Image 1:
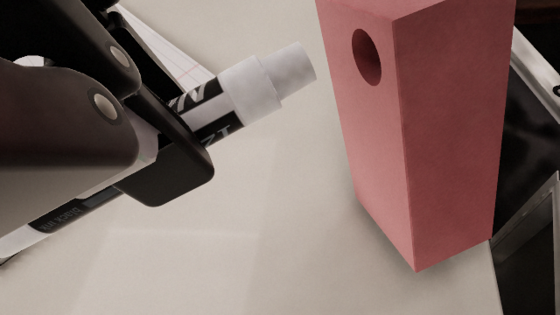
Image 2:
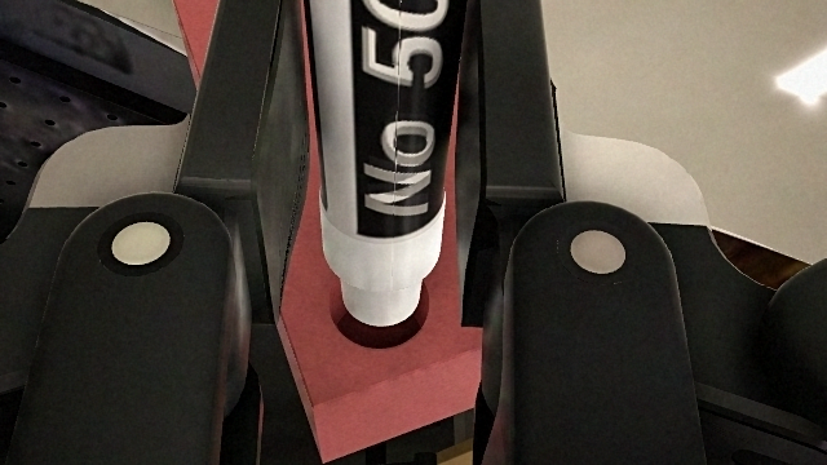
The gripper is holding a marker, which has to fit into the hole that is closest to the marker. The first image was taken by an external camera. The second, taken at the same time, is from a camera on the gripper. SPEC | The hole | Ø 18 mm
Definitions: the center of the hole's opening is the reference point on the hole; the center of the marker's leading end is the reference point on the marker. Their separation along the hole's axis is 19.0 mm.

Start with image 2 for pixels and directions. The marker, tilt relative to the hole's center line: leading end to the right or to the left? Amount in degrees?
0°
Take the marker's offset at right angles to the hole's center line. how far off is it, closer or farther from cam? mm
closer, 7.5 mm
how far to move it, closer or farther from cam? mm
farther, 7.5 mm
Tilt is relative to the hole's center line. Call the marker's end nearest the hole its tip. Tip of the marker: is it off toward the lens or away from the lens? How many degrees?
Toward the lens, 9°
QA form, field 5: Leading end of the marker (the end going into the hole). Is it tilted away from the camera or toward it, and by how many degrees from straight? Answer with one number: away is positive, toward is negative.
-9°
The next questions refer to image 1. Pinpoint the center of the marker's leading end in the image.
(306, 61)
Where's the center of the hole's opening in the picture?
(365, 58)
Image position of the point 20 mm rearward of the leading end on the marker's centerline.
(244, 94)
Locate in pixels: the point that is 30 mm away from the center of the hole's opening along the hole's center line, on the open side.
(275, 94)
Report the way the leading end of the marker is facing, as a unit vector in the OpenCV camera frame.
[0.88, -0.47, -0.04]
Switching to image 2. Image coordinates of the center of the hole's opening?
(379, 301)
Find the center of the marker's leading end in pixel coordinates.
(381, 293)
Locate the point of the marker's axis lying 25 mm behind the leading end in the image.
(382, 186)
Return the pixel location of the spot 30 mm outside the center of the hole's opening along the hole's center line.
(381, 215)
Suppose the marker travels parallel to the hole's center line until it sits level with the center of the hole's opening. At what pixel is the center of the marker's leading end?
(379, 340)
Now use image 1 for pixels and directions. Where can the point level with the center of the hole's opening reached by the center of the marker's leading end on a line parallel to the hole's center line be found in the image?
(366, 37)
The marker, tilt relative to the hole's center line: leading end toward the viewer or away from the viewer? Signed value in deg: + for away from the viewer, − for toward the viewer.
-6
